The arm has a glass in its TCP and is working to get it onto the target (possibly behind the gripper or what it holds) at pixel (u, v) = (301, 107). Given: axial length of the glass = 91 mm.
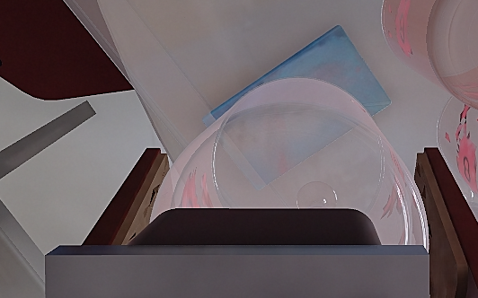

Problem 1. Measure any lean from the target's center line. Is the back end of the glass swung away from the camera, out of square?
No
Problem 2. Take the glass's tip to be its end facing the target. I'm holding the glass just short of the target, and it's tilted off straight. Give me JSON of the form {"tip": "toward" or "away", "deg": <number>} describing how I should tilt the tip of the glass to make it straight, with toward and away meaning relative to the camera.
{"tip": "toward", "deg": 11}
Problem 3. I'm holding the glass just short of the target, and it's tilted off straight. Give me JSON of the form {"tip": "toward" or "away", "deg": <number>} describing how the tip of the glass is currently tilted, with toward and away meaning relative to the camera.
{"tip": "away", "deg": 11}
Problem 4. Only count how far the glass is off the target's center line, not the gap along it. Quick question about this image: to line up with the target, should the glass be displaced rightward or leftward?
It should be displaced rightward.
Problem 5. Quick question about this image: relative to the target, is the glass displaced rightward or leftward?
It's displaced leftward.
